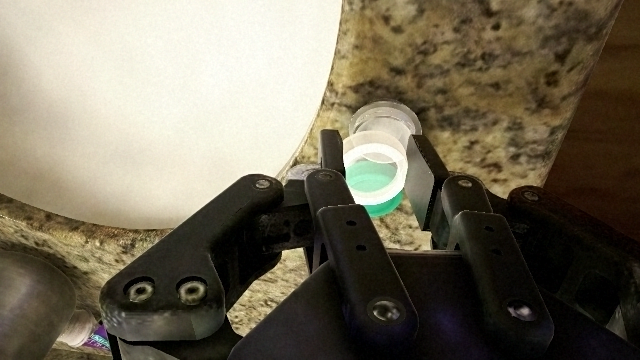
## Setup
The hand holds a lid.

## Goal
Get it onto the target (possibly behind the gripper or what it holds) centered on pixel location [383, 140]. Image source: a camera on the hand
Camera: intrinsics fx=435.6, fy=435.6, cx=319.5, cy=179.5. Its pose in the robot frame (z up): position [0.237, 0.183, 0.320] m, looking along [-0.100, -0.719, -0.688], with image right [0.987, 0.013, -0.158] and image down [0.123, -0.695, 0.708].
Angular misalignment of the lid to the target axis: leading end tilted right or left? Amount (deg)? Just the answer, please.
Left, 10.9 deg
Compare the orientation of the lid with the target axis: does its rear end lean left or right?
Right
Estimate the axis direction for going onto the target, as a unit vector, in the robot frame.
[0.00, 0.00, -1.00]
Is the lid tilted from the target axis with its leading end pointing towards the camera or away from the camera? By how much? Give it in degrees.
Away, 11.4 deg
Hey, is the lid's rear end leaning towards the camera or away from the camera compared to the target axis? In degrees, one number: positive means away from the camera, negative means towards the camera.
-11.4
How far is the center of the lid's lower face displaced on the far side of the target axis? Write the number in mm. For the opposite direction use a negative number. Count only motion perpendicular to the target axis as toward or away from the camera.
1.3
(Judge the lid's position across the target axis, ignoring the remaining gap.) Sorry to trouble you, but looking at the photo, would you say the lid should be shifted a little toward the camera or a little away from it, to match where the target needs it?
toward
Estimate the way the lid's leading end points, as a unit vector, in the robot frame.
[-0.18, -0.20, -0.96]
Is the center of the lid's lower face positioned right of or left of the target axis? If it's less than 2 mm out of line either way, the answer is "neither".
Left
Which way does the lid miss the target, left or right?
left
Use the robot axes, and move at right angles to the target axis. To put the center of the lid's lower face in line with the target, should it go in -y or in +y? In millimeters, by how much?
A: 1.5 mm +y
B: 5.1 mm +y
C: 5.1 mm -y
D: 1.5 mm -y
A
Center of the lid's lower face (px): [368, 164]
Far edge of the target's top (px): [380, 163]
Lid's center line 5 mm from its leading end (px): [369, 170]
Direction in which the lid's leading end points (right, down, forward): [-0.03, -0.57, 0.82]
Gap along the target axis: 14.2 mm
